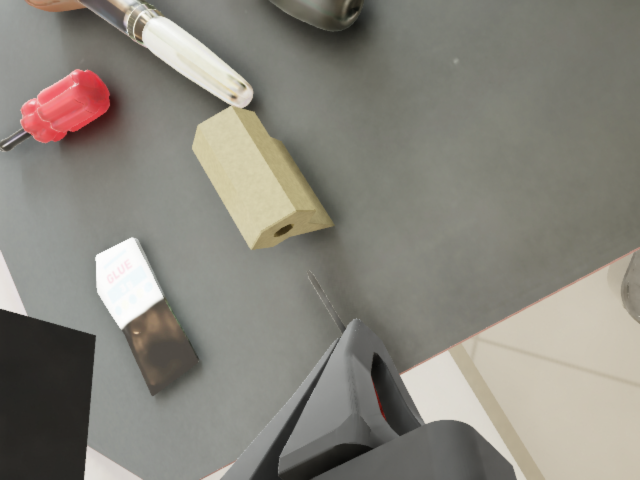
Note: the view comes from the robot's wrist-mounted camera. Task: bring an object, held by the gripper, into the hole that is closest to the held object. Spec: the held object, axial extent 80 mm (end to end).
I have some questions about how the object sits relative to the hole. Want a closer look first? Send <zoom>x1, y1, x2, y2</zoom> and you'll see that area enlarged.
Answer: <zoom>240, 210, 390, 360</zoom>
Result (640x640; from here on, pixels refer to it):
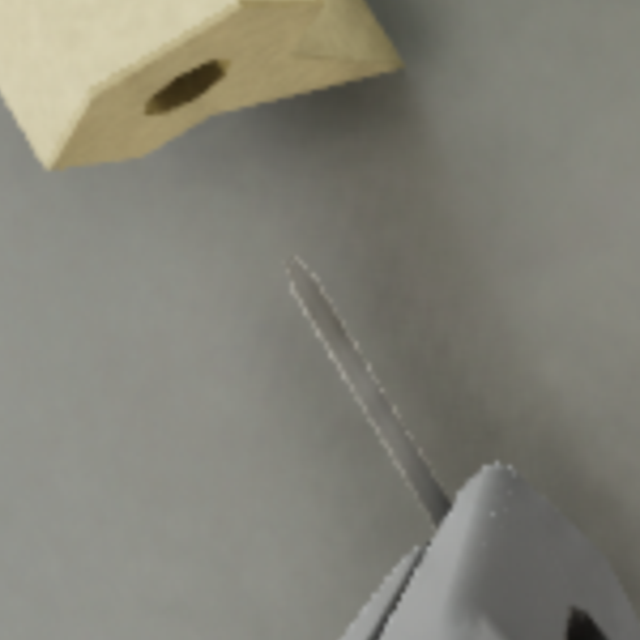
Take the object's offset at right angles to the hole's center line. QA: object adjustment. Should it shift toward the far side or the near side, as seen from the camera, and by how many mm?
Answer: Near side, 8.9 mm
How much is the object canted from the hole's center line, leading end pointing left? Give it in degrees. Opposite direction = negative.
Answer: 0
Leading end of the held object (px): [287, 256]
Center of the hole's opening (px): [187, 87]
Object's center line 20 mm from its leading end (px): [411, 463]
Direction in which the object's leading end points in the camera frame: [-0.51, -0.83, 0.23]
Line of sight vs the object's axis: 79°
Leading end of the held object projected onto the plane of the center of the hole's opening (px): [200, 113]
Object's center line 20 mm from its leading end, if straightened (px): [412, 462]
